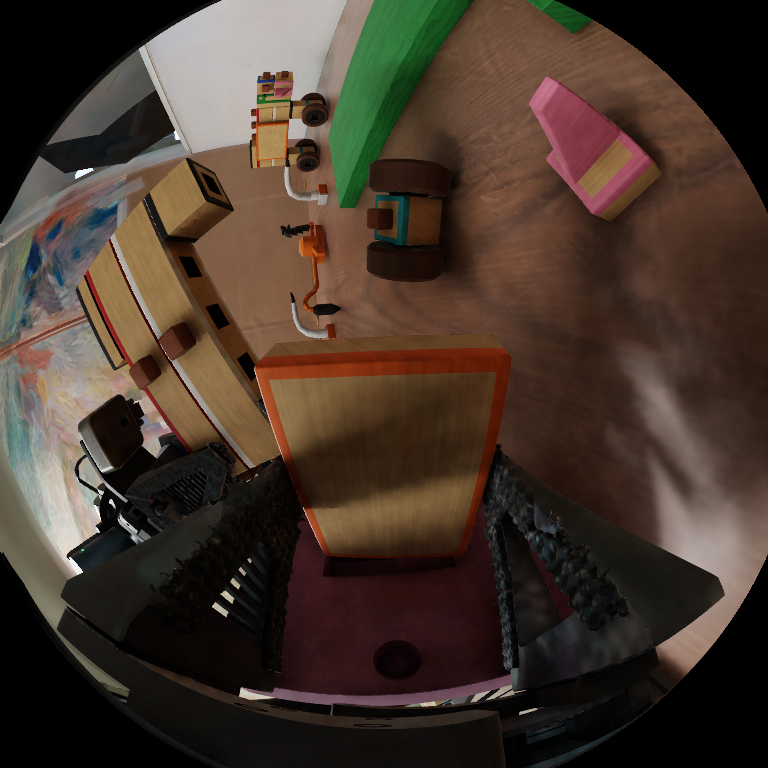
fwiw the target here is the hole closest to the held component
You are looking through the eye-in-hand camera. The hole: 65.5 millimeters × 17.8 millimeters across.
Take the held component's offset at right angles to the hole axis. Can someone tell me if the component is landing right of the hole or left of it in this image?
It's landing right of it.
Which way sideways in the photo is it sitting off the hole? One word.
right
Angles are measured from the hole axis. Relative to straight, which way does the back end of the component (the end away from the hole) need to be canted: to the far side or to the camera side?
Far side
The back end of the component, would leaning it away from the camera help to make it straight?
Yes
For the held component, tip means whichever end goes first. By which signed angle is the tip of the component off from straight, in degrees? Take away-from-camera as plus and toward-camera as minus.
+13°
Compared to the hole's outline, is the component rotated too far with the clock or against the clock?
with
